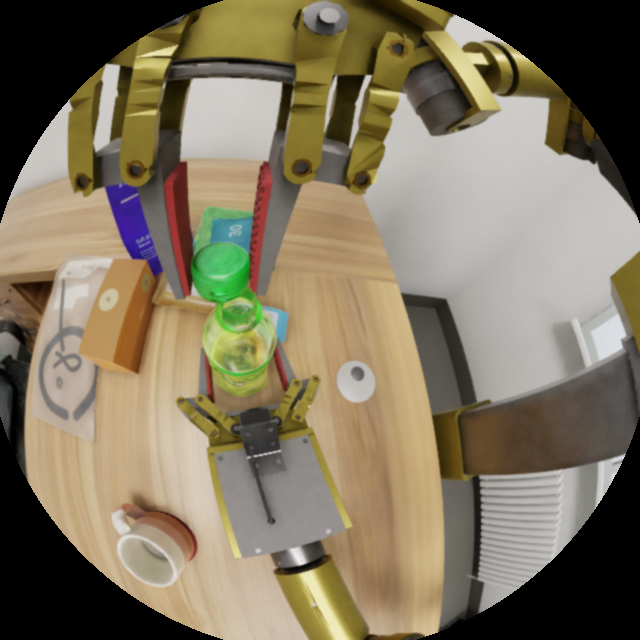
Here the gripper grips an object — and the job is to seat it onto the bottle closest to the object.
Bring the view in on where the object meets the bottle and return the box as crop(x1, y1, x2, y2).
crop(160, 220, 290, 350)
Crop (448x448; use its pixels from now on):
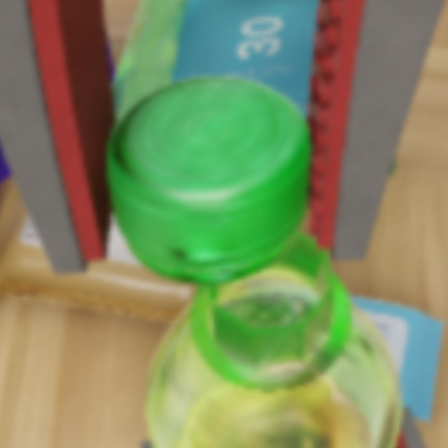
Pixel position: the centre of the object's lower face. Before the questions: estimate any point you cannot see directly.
[212, 216]
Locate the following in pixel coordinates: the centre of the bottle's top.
[270, 277]
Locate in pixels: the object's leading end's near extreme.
[214, 286]
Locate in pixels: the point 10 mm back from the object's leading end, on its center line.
[209, 166]
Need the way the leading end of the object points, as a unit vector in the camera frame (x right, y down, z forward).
[-0.26, 0.60, 0.76]
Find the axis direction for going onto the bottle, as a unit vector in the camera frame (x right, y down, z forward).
[-0.30, 0.44, 0.85]
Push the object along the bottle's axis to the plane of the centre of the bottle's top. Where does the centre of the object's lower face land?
[221, 295]
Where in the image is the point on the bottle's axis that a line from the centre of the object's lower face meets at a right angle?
[270, 197]
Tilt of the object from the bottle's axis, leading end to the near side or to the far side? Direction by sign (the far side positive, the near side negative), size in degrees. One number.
-10
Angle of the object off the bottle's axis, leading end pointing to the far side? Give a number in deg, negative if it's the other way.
-10
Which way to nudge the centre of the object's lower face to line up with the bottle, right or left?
Right
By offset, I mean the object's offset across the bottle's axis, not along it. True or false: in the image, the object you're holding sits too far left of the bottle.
True
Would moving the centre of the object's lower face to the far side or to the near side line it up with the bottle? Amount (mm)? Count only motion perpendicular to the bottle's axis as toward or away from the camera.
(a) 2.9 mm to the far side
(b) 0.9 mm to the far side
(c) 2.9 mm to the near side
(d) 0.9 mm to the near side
a
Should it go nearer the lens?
No
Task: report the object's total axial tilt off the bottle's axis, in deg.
10
